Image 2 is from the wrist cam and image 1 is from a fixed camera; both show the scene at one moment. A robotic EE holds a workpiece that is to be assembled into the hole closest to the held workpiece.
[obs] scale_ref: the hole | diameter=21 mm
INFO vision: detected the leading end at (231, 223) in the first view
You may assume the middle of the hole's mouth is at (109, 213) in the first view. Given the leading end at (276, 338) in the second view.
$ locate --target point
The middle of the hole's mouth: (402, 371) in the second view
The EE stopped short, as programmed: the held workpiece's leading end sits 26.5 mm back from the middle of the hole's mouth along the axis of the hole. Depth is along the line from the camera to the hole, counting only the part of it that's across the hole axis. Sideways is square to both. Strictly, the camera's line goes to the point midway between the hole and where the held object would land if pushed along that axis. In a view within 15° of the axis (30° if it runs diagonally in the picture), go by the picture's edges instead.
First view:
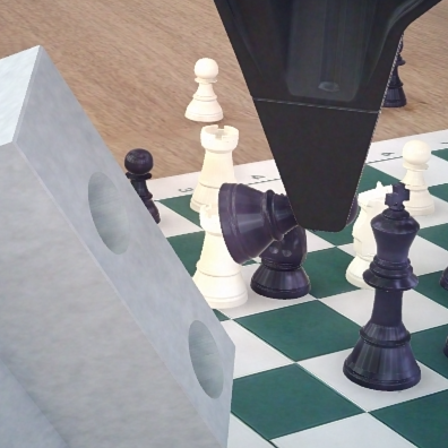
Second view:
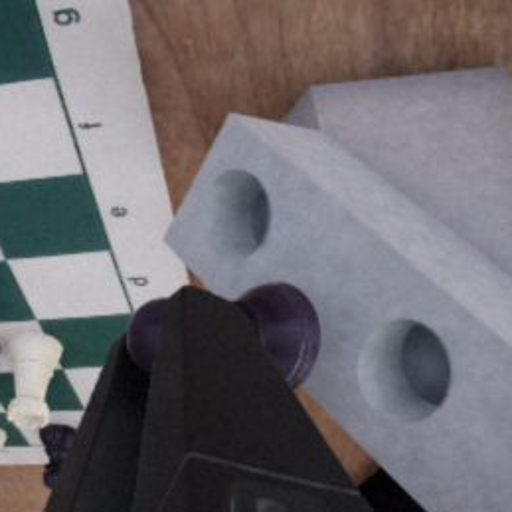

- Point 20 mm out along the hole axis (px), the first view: (182, 189)
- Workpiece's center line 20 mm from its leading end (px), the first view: (311, 207)
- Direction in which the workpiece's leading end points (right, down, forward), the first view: [-0.93, 0.21, 0.30]
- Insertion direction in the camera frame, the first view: [-0.89, 0.30, 0.33]
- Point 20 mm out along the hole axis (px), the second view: (347, 386)
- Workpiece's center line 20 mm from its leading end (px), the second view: (193, 337)
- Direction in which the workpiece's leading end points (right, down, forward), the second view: [0.74, 0.24, 0.63]
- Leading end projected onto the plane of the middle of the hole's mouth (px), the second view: (356, 326)
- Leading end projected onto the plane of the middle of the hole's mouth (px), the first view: (135, 253)
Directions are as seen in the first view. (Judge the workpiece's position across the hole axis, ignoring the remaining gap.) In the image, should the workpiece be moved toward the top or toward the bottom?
Top
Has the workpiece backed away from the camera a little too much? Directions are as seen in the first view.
Yes
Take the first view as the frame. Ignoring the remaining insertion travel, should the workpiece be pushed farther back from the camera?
No.
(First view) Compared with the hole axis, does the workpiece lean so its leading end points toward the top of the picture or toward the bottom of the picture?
Up
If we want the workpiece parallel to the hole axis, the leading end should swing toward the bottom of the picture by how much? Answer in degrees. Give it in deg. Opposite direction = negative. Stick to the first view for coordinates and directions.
5.4
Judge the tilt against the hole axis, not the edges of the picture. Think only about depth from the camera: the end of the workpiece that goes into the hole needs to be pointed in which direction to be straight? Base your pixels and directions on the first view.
Away from the camera
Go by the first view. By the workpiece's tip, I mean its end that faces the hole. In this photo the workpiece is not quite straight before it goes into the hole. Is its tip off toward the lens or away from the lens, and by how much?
Toward the lens, 2.1°
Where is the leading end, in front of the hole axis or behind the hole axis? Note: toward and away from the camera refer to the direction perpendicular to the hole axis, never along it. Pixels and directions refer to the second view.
Behind
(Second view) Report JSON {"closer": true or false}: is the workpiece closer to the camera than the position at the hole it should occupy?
{"closer": false}
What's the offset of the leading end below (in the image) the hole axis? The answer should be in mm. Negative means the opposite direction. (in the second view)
-10.9
